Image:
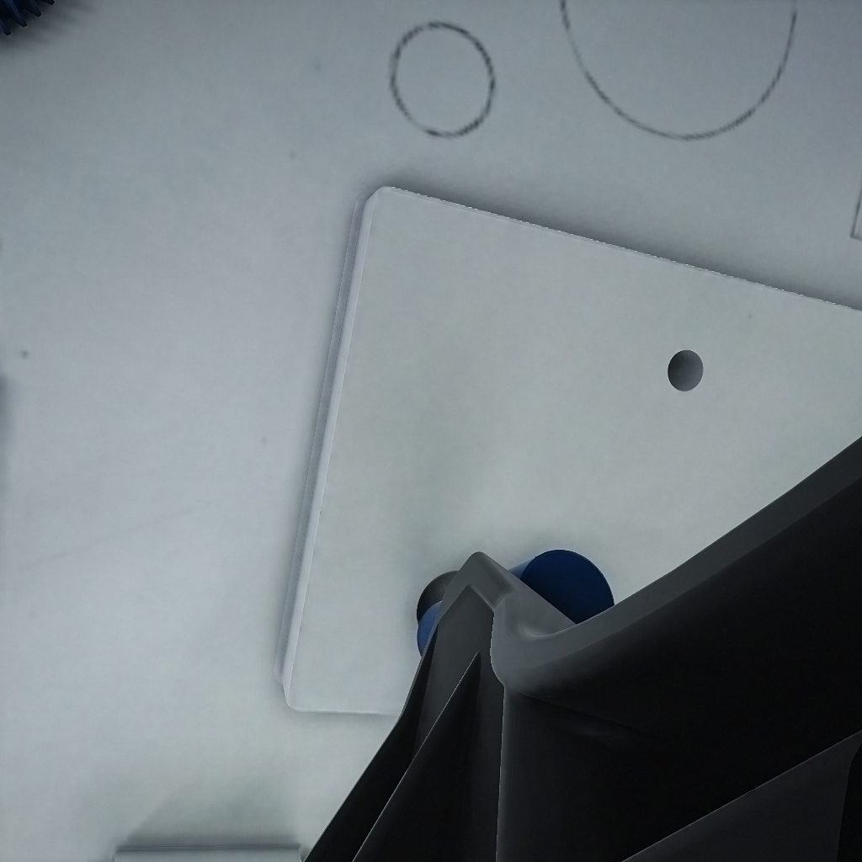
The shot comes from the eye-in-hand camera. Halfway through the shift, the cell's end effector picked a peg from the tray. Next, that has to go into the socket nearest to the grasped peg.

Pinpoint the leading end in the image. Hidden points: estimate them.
[453, 639]

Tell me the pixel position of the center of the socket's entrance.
[455, 609]

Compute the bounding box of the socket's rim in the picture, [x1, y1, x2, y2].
[417, 571, 492, 648]

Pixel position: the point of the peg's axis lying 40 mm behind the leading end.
[539, 611]

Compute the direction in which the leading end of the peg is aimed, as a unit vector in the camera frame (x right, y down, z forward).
[-0.31, 0.36, 0.88]

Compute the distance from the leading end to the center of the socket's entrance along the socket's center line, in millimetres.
4.4 mm

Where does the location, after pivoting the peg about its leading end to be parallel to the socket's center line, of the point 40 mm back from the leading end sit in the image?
[533, 742]

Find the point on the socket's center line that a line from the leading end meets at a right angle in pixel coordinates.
[462, 617]

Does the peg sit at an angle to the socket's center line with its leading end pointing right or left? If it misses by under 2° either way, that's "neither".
left

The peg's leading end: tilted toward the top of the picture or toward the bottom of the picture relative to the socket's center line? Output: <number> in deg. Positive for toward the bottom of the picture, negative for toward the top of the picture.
28

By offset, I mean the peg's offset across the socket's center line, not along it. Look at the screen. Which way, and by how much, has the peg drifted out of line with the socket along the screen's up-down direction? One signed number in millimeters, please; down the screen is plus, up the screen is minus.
+4.5 mm

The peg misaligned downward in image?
Yes
